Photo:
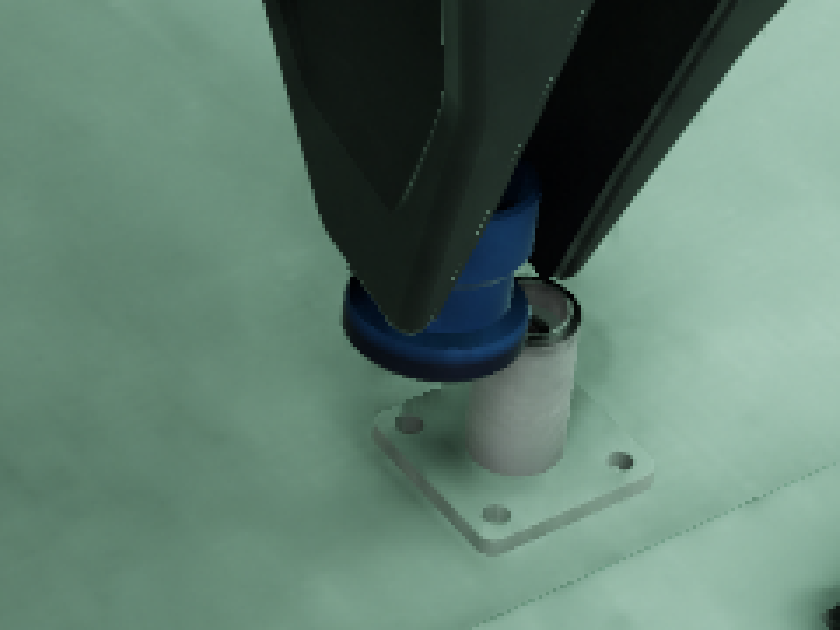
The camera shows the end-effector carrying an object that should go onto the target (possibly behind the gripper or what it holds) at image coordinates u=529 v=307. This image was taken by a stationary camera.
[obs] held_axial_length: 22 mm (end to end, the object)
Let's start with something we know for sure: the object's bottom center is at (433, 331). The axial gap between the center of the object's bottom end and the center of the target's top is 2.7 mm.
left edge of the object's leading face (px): (341, 319)
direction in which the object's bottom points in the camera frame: [-0.18, 0.80, 0.58]
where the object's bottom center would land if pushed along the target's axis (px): (431, 357)

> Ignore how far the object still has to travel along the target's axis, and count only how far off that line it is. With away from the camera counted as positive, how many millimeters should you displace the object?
7.1 mm

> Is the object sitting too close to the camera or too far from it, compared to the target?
Too close

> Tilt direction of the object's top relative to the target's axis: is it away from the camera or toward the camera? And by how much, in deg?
6° away

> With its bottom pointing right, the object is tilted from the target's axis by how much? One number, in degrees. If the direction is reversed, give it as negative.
-2
